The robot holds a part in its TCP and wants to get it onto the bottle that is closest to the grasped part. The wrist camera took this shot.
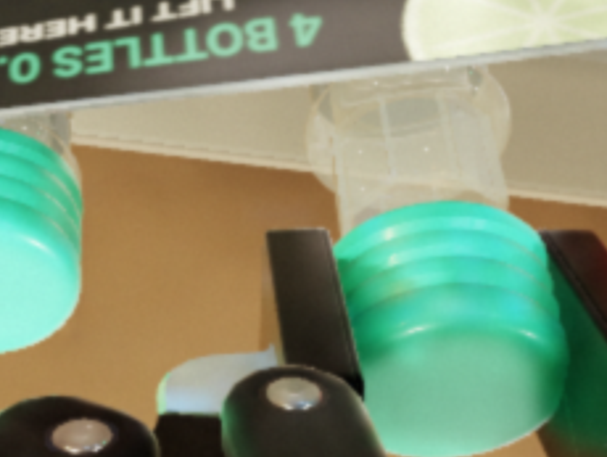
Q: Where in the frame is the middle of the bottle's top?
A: [424, 228]
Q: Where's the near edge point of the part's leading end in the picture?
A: [417, 197]
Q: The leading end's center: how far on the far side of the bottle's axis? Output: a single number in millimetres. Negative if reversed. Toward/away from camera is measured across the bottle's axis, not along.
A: -3.4
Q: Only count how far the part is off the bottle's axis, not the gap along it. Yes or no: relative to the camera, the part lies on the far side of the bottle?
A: No
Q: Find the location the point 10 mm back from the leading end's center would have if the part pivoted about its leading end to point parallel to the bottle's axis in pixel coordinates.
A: [443, 346]
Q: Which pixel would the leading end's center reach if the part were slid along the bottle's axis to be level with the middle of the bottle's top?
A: [419, 210]
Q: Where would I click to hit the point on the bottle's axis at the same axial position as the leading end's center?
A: [436, 292]
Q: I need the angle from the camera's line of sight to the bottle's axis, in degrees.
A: 50
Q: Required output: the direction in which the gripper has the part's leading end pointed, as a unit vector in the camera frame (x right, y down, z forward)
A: [-0.01, -0.76, 0.65]
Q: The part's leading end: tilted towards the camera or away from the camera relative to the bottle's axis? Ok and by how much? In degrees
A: 1° away
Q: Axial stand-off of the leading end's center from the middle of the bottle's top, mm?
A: 9.6 mm
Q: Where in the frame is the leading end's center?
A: [430, 274]
